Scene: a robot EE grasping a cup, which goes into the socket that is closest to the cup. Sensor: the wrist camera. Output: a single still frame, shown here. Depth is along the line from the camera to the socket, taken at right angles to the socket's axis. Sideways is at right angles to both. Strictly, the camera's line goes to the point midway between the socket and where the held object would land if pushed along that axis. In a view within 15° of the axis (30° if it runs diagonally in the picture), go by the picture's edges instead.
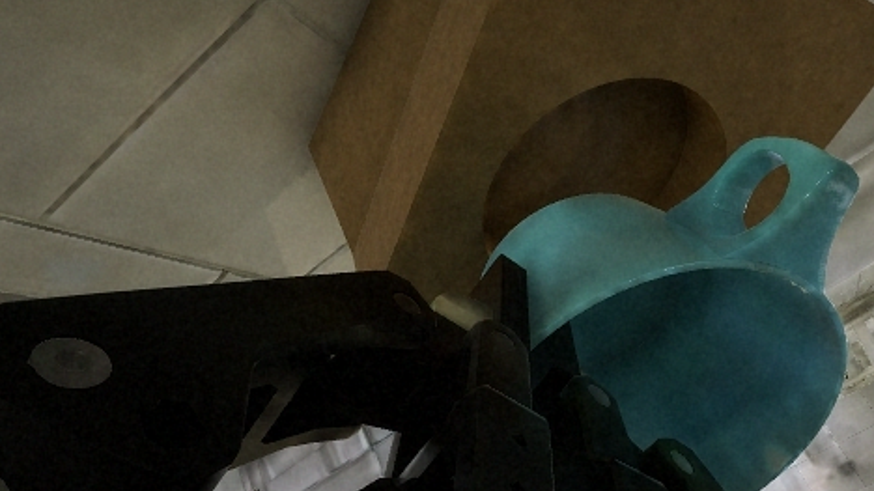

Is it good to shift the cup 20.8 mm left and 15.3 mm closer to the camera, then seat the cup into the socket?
No. That move goes the wrong way. Swing the cup's back end 9.1° farther from the camera, pivoting on its leading end. Shift the cup 20.8 mm right and 15.3 mm closer to the camera. Then slide it straight in.
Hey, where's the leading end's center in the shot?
[580, 285]
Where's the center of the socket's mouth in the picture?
[608, 203]
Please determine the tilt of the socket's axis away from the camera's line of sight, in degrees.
44.5°
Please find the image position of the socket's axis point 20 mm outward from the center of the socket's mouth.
[636, 244]
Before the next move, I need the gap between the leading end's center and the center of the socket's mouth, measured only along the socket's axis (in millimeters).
9.2 mm
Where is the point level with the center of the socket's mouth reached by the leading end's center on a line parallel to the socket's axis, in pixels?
[570, 266]
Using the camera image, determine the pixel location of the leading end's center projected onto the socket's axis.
[621, 221]
